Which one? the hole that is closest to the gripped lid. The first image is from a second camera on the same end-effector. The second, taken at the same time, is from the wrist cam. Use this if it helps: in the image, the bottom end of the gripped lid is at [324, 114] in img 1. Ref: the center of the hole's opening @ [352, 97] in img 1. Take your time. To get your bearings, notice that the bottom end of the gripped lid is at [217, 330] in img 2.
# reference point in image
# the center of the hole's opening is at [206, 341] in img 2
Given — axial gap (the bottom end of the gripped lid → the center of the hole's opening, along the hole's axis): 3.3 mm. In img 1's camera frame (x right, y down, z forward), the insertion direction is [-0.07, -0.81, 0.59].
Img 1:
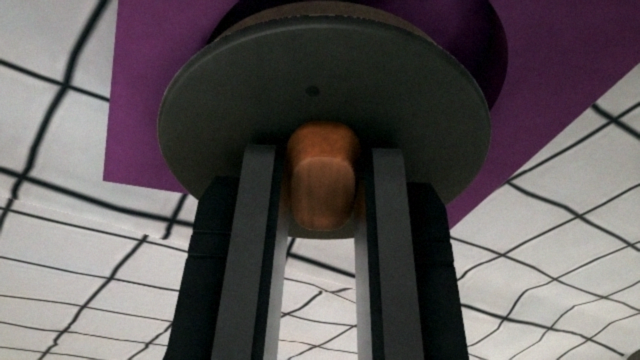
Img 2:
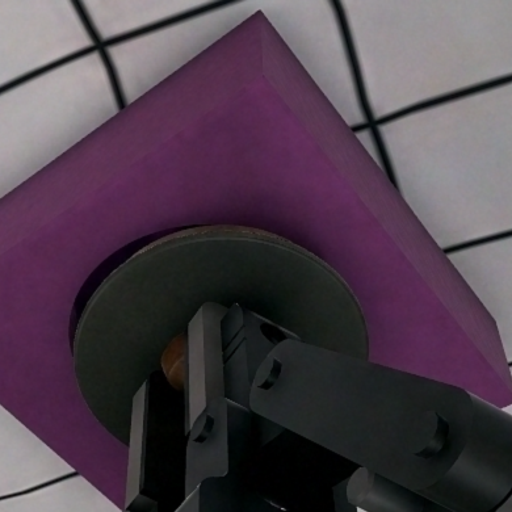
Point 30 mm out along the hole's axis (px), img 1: [371, 224]
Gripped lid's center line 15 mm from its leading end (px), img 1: [323, 173]
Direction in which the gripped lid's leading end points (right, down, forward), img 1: [0.02, -0.80, 0.60]
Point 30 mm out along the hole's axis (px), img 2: [204, 437]
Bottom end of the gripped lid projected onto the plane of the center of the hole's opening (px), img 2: [217, 321]
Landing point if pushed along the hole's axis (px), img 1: [322, 102]
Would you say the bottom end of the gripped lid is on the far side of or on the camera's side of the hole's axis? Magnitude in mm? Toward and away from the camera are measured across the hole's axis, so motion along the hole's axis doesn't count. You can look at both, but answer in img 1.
0.4 mm to the far side
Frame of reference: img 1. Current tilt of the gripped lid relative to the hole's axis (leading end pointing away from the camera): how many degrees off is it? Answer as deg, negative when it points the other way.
1
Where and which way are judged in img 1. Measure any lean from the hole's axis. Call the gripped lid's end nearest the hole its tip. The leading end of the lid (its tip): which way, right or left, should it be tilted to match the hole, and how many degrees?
Left, 5°
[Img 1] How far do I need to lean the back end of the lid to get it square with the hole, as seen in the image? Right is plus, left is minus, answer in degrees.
5°
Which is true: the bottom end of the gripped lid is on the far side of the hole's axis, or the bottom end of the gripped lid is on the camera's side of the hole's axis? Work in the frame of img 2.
Camera's side
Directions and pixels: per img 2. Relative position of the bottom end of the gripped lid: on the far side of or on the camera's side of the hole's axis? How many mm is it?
5.8 mm to the camera's side
